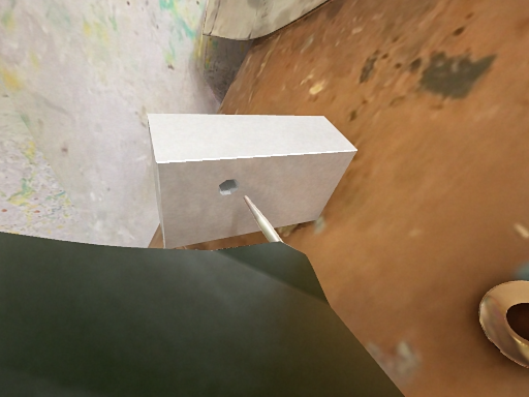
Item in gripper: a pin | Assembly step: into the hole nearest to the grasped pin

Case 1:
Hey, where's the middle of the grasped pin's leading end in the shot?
(244, 196)
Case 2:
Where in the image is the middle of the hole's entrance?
(228, 187)
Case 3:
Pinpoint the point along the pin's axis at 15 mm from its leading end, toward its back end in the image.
(263, 223)
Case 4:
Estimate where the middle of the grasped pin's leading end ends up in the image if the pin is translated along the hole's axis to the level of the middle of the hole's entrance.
(240, 189)
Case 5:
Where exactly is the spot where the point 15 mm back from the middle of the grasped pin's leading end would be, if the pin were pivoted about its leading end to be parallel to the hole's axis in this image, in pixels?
(256, 222)
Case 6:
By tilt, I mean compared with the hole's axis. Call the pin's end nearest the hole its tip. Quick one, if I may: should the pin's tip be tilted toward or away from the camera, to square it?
Away
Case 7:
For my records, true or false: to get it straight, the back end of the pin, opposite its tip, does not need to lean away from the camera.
True
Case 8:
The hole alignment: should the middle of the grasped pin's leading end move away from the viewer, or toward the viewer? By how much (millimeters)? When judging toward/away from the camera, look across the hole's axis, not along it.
4.2 mm toward
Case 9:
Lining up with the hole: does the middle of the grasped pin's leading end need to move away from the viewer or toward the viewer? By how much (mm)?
4.2 mm toward
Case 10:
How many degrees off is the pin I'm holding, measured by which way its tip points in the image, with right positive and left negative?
-10.2°
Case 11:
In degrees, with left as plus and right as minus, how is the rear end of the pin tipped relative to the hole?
-10.2°
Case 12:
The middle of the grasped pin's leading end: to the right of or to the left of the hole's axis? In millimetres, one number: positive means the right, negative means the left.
+4.4
